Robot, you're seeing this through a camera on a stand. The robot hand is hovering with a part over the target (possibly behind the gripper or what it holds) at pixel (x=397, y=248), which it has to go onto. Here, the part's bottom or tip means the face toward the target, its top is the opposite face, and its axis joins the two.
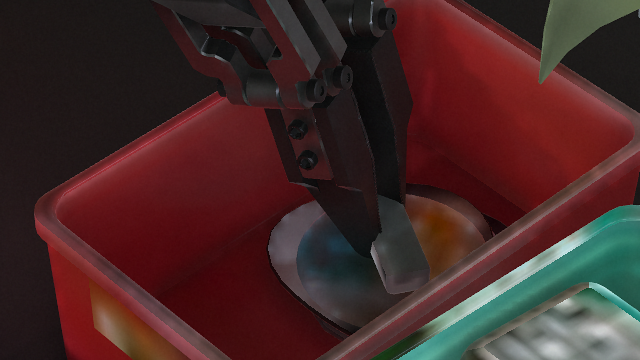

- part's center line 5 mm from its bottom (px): (391, 237)
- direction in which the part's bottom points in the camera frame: [-0.03, 0.72, 0.69]
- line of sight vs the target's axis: 46 degrees
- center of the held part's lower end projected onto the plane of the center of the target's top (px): (389, 262)
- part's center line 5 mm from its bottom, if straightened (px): (390, 237)
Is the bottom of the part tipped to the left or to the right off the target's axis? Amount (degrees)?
left, 1 degree
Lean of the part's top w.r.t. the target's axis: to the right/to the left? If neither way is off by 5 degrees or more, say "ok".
ok
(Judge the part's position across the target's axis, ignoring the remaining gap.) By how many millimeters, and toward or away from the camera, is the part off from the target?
5.7 mm toward the camera.
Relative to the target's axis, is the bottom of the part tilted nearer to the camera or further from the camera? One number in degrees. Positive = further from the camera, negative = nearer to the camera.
+1
